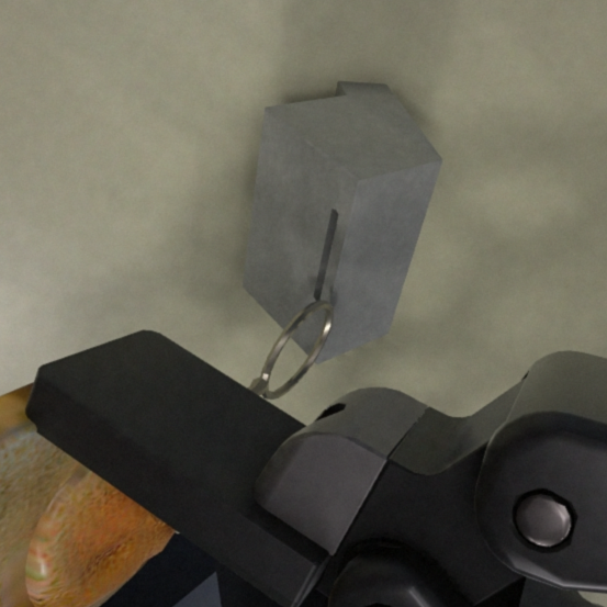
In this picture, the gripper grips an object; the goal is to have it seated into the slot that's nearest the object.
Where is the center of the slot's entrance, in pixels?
[325, 257]
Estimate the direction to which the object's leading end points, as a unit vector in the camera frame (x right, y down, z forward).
[0.45, -0.19, 0.87]
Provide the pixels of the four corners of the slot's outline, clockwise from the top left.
[332, 206], [339, 212], [319, 303], [312, 297]
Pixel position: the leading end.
[325, 336]
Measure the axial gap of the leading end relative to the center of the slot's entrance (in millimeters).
3 mm
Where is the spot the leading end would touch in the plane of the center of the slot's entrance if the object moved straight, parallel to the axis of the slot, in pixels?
[333, 333]
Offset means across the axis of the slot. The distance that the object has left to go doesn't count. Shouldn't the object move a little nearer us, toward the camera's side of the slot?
Yes
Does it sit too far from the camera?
Yes.
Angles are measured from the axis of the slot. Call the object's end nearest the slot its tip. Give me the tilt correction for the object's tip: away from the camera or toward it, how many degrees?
Toward the camera, 25°
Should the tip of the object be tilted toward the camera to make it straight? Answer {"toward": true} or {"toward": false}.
{"toward": true}
